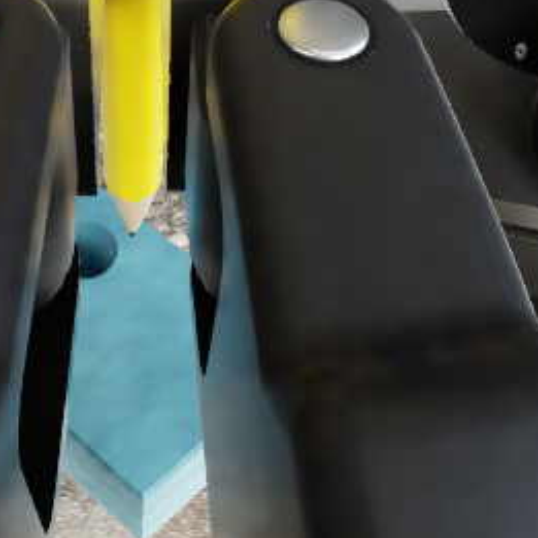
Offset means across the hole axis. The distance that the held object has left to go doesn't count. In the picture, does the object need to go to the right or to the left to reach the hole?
It needs to go to the left.
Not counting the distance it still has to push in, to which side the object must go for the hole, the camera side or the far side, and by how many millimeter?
To the camera side, 1.7 mm.
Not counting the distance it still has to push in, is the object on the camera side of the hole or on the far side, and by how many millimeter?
On the far side, 1.7 mm.
